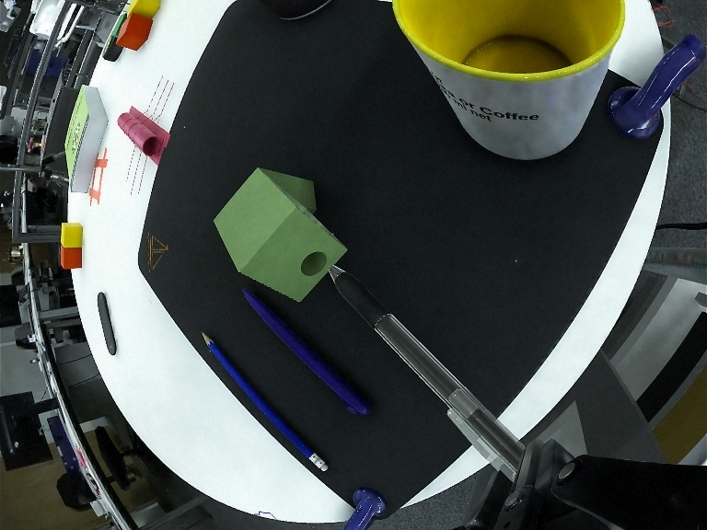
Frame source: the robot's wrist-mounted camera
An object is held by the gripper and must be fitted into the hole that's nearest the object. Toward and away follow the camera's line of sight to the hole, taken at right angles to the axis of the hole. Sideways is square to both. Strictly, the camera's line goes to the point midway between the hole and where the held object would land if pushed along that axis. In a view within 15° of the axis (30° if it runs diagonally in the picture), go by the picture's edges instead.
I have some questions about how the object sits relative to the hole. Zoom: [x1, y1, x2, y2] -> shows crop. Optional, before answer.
[290, 200, 410, 320]
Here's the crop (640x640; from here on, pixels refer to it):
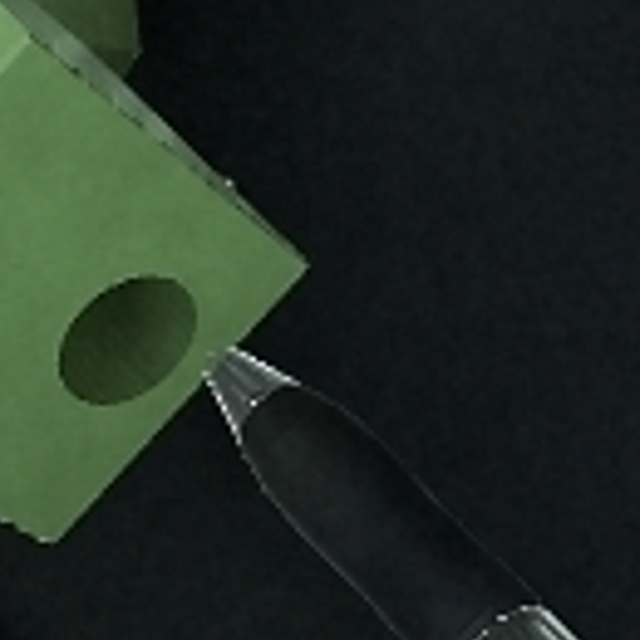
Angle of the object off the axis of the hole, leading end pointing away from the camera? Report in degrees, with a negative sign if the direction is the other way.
-5
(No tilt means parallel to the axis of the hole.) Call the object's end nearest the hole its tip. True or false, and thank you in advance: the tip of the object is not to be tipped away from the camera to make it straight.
False
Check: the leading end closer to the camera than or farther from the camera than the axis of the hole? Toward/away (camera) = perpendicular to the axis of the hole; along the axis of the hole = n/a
Closer
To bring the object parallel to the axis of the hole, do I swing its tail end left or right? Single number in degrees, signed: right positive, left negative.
-1
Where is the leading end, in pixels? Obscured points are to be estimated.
x=218, y=360
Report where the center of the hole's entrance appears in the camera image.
x=128, y=341
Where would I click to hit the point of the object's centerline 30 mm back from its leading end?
x=420, y=570
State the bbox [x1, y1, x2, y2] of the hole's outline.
[58, 276, 196, 404]
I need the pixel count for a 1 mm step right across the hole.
10.0
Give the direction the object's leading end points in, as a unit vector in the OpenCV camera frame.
[-0.60, -0.59, 0.55]
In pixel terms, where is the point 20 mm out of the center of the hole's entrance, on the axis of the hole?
x=230, y=461
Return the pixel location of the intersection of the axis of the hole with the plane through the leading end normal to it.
x=196, y=421
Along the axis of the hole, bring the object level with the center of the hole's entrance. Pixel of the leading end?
x=148, y=282
